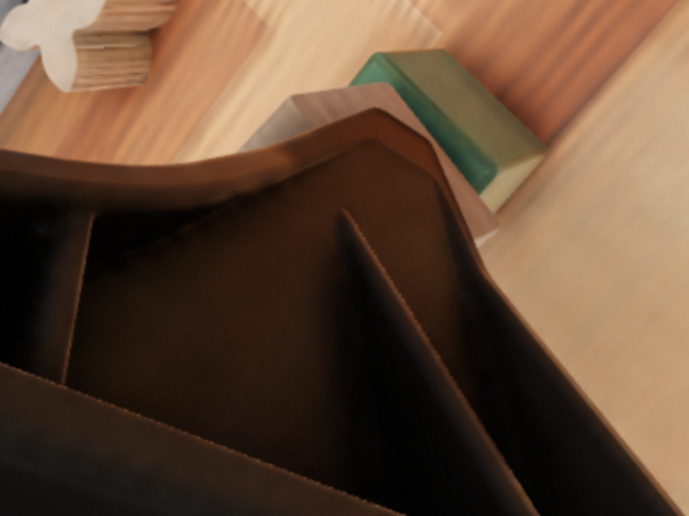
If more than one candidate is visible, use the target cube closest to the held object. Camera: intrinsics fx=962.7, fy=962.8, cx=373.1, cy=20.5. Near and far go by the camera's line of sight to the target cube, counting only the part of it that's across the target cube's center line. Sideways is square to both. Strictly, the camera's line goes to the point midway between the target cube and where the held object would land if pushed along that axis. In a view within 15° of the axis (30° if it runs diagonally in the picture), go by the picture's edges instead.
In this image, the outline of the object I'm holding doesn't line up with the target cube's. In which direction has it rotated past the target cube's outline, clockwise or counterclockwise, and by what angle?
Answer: Clockwise, 6°.
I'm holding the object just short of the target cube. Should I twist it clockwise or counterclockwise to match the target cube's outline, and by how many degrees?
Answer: Counterclockwise, 6 degrees.
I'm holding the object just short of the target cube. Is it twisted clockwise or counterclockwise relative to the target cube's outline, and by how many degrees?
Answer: Clockwise, 6 degrees.
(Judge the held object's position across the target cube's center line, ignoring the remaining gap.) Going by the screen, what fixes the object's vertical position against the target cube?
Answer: Bring it higher
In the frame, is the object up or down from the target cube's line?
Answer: It's down from the line in the frame.
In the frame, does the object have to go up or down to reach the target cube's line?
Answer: It has to go up in the frame.
